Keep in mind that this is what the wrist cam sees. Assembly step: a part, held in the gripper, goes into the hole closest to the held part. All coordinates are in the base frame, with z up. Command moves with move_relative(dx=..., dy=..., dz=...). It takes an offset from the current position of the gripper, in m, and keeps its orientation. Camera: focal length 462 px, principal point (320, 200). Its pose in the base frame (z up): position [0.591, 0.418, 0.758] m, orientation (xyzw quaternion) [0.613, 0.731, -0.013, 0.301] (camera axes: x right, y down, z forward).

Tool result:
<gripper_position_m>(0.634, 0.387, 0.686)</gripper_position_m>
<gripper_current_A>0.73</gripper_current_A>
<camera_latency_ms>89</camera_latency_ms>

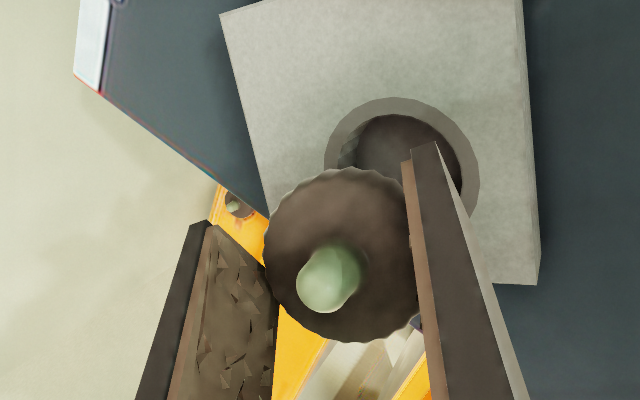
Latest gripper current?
0.73 A
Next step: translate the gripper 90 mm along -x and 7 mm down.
move_relative(dx=-0.090, dy=0.000, dz=-0.007)
